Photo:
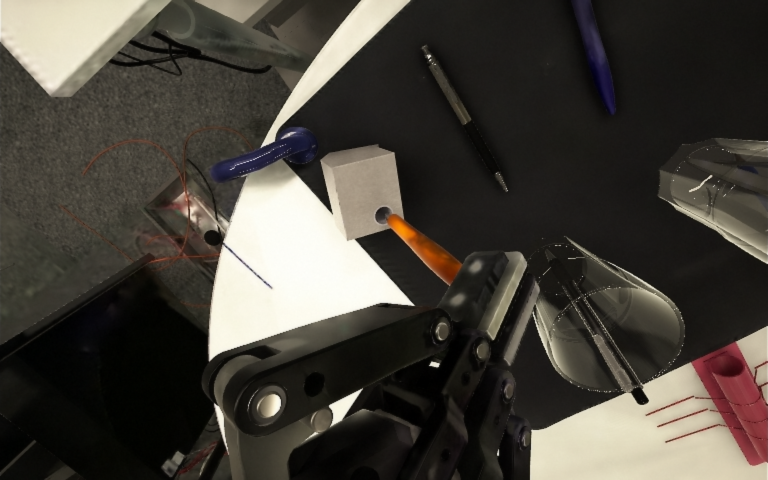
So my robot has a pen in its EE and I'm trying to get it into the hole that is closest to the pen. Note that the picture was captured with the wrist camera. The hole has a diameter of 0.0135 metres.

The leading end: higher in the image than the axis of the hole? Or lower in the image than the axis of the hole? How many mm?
2 mm higher
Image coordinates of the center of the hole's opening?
(383, 215)
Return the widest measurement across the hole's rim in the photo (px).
18
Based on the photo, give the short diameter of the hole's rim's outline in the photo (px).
16
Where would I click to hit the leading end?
(386, 214)
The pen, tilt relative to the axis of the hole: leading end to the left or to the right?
right
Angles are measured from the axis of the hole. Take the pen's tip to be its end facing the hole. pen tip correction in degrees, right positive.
-4
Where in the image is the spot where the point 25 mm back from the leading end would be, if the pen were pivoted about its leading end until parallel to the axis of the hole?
(399, 224)
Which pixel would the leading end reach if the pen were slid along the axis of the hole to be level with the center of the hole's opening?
(385, 213)
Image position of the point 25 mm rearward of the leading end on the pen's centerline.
(397, 223)
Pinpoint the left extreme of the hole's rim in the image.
(375, 216)
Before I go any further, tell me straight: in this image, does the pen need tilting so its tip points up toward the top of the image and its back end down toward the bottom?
Yes
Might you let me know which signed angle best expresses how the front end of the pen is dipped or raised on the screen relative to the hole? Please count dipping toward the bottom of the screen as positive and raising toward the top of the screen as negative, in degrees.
+2°
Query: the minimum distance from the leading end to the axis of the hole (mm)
2
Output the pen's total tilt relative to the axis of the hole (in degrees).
5
